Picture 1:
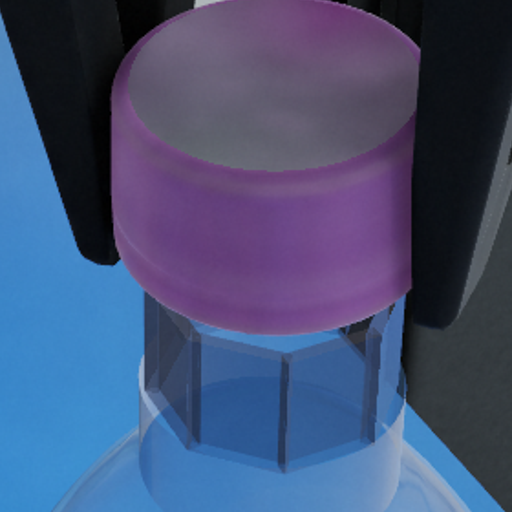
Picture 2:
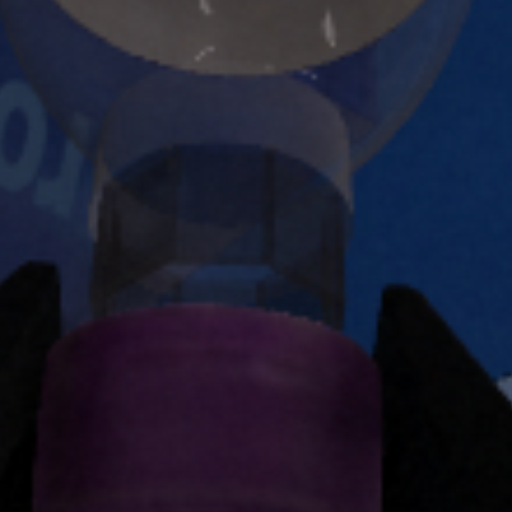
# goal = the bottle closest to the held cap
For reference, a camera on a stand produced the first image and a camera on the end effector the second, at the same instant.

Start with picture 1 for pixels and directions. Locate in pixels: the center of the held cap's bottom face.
(274, 225)
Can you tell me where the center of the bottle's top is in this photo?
(275, 279)
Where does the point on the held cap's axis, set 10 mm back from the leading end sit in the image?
(274, 141)
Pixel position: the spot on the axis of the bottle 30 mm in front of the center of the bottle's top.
(284, 2)
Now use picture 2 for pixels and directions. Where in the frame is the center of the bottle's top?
(217, 329)
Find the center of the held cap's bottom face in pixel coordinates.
(212, 381)
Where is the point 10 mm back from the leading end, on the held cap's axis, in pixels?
(208, 484)
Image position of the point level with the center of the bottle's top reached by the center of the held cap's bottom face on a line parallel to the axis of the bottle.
(214, 327)
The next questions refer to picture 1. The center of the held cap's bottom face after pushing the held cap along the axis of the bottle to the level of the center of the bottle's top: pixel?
(273, 277)
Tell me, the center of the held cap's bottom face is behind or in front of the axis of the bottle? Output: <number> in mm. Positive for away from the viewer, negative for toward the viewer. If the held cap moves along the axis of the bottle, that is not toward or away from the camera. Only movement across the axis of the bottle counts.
+0.4
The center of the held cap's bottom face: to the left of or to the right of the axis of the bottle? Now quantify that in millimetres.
0.2 mm left
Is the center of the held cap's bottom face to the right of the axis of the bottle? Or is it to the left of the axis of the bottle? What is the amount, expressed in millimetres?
0.2 mm left
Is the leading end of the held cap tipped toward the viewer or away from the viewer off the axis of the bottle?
away
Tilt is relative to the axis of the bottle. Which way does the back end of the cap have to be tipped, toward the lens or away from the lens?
Away from the lens
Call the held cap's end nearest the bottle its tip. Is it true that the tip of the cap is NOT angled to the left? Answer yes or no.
yes
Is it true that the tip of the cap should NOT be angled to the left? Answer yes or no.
no
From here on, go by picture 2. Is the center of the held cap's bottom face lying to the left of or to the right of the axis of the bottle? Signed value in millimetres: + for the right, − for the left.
-0.3
